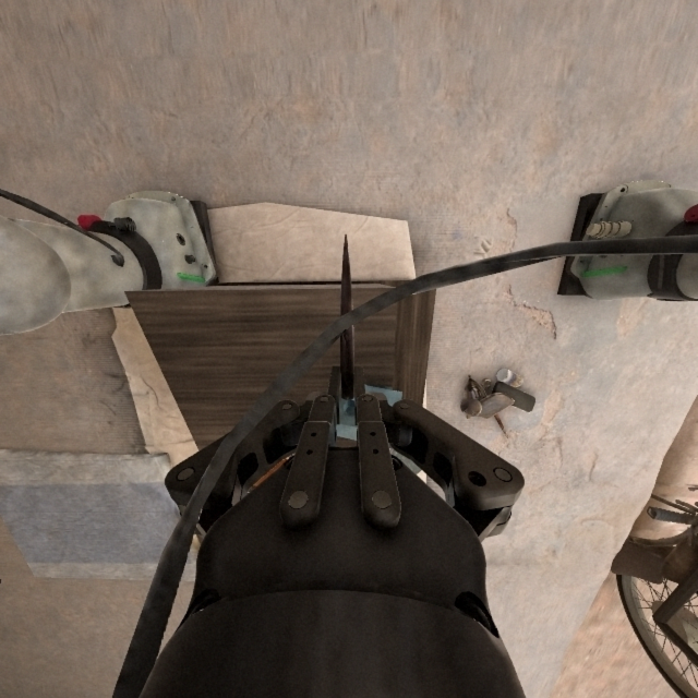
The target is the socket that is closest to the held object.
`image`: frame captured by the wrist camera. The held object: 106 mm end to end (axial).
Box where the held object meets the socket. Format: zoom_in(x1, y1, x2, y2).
zoom_in(280, 310, 420, 450)
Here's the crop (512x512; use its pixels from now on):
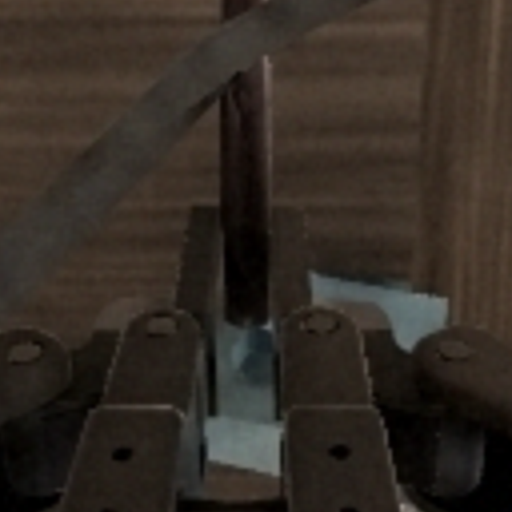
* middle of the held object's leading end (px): x=247, y=312
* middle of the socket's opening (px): x=265, y=355
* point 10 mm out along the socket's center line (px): x=265, y=332
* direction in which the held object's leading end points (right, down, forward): [0.01, 0.88, 0.47]
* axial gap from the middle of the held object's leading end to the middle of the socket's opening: 26.9 mm
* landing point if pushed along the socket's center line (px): x=249, y=375

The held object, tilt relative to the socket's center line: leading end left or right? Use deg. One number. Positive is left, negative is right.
+1

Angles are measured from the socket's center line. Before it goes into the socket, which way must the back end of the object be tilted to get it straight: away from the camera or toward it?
The back end must be tilted 19° toward the camera.

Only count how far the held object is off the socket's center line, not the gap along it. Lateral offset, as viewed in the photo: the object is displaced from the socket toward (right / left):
Left

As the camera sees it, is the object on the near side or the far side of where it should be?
the near side

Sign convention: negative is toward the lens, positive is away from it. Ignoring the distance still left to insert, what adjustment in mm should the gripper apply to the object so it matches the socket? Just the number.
5.1
